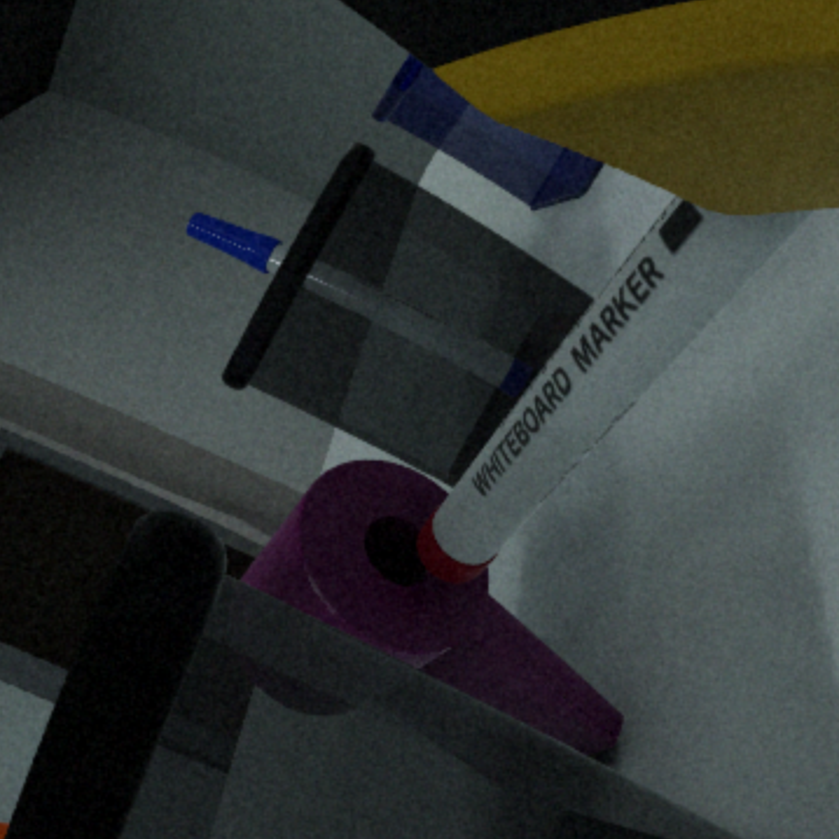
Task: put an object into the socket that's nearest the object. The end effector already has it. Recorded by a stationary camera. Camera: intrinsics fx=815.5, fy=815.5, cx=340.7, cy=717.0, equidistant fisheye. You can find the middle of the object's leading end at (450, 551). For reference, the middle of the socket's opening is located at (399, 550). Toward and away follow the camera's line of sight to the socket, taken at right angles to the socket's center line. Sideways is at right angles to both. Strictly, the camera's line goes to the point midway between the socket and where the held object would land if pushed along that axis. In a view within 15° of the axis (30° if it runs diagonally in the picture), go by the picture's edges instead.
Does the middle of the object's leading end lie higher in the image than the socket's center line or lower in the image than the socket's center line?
lower
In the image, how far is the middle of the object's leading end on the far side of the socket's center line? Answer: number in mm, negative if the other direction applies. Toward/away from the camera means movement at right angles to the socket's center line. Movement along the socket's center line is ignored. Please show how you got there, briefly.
Leading end at (450, 551), socket at (399, 550)
Gap along the axis ≈ 6.0 mm
Pushed straight in, it lands at (433, 565)
Its miss has a component of 15.4 px further from the camera
Scale that way ≈ 4.13 px/mm
Offset = 15.4 / 4.13 = 3.7 mm
=> 3.7
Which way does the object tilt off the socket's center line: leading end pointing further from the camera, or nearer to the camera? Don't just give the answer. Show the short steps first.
If it were straight, the object would be seen about 43° from end-on
It's seen about 35° from end-on
Its rear end leans 43 - 35 = 8° nearer to the camera, so its leading end points further from the camera
=> further
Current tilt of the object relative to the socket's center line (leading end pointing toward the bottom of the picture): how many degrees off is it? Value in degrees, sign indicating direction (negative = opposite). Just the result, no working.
6
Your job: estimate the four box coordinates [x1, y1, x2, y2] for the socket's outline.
[364, 516, 433, 585]
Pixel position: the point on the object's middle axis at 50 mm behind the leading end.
(590, 383)
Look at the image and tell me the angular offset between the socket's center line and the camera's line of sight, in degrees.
41°
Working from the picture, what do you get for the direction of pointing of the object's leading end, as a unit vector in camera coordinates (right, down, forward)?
[-0.25, 0.26, 0.93]
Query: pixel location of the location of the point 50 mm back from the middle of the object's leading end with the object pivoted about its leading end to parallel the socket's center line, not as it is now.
(641, 394)
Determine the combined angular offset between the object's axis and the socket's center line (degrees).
10°
